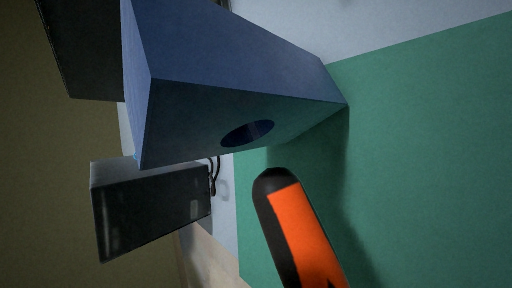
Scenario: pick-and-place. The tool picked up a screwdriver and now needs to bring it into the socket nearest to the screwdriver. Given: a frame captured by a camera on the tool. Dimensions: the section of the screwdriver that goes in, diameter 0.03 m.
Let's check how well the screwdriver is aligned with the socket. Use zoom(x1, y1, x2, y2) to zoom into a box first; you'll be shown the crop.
zoom(150, 28, 410, 288)
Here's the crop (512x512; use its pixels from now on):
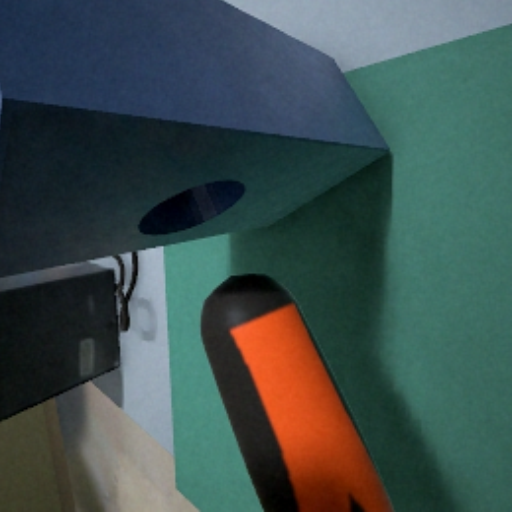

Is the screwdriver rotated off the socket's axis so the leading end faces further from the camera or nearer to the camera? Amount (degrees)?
3° further
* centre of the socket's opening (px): [193, 210]
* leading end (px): [230, 276]
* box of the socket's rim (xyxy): [138, 180, 245, 235]
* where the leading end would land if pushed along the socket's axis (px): [201, 207]
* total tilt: 3°
